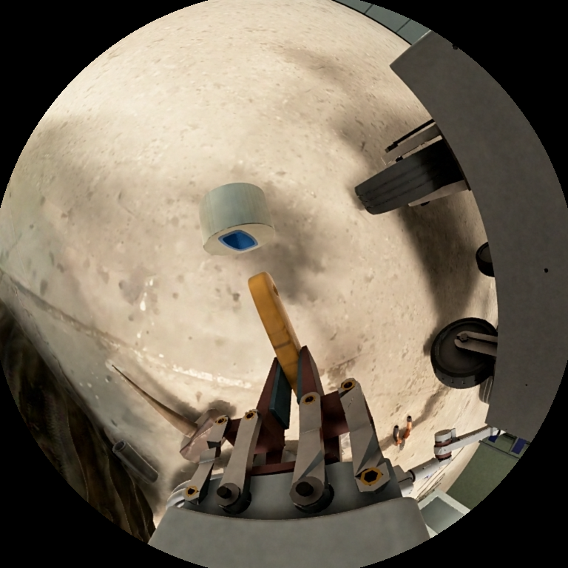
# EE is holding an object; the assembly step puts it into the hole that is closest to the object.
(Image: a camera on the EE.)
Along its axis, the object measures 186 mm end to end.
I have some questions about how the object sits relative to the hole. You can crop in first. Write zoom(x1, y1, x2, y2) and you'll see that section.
zoom(100, 160, 330, 390)
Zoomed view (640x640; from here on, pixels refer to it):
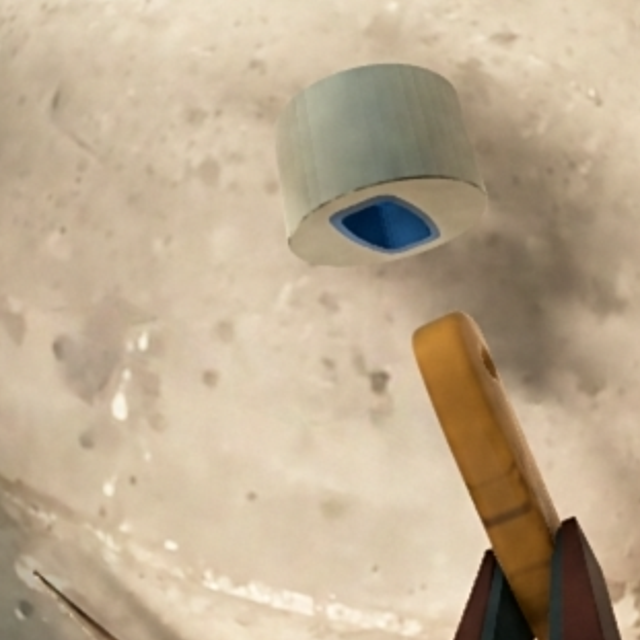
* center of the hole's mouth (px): (389, 228)
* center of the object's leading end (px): (442, 322)
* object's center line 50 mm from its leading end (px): (507, 483)
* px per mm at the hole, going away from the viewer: 1.2
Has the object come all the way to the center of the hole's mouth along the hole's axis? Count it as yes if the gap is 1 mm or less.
no
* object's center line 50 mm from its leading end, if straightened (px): (487, 489)
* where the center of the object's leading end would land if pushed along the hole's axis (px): (416, 218)
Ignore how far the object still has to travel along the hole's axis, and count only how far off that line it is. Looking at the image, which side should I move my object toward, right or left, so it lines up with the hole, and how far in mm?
Left, 8.6 mm
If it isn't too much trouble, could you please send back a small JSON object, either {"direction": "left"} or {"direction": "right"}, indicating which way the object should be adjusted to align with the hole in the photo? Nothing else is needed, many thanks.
{"direction": "left"}
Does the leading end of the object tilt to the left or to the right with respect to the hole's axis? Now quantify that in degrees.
left, 6°
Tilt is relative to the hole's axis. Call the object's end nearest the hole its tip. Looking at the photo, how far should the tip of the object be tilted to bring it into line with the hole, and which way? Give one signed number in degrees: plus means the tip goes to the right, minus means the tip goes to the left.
6°
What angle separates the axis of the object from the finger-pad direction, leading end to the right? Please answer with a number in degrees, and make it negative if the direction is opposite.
0
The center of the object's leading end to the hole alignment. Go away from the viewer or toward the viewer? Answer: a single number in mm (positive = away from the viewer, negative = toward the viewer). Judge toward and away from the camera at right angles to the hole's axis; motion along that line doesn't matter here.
2.3
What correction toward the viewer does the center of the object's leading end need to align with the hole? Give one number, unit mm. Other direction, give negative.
-2.3
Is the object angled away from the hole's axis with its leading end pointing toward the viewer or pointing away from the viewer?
away
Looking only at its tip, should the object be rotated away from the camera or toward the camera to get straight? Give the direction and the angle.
Toward the camera, 8°
